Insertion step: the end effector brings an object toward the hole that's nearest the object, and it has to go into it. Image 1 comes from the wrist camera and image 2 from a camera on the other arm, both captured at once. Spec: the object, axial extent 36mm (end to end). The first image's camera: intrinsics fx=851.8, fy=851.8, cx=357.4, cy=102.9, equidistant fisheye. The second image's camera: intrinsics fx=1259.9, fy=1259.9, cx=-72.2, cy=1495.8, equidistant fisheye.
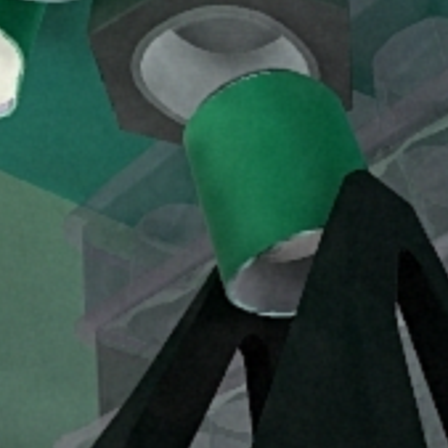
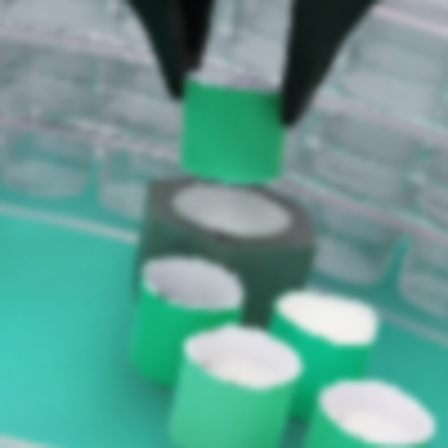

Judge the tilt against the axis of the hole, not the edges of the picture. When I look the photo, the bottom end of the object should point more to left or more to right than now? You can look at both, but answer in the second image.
left

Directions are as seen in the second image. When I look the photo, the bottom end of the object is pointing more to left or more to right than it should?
right

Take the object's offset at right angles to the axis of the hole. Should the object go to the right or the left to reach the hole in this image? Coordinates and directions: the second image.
The right

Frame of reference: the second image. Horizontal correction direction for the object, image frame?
right

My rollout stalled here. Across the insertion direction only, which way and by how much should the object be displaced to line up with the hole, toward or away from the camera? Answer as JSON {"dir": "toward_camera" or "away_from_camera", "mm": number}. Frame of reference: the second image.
{"dir": "toward_camera", "mm": 5.7}

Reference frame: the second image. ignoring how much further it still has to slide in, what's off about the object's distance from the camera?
it's too far

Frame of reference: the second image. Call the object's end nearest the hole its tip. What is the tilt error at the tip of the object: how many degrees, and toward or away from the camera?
13° toward the camera

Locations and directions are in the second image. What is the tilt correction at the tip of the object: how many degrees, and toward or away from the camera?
13° away from the camera
